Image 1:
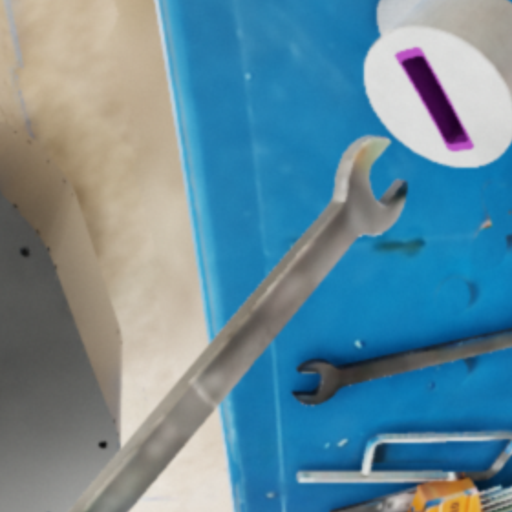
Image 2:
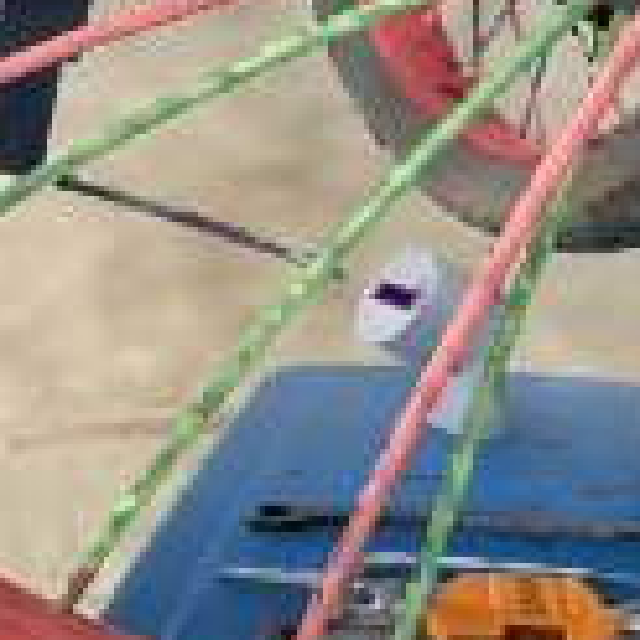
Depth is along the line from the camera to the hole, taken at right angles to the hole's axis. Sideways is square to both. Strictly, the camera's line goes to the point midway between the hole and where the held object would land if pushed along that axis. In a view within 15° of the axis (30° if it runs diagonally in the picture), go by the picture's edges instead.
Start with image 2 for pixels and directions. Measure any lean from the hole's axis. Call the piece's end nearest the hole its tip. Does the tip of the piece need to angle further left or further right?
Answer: Further left

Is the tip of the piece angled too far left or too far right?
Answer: Too far right

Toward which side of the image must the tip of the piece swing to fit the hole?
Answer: Left

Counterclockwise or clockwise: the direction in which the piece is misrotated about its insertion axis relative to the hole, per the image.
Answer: clockwise

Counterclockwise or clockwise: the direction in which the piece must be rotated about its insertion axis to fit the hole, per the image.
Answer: counterclockwise

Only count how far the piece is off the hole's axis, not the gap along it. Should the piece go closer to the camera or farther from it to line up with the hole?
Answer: Farther

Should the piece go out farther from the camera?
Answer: Yes

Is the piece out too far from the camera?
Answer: No
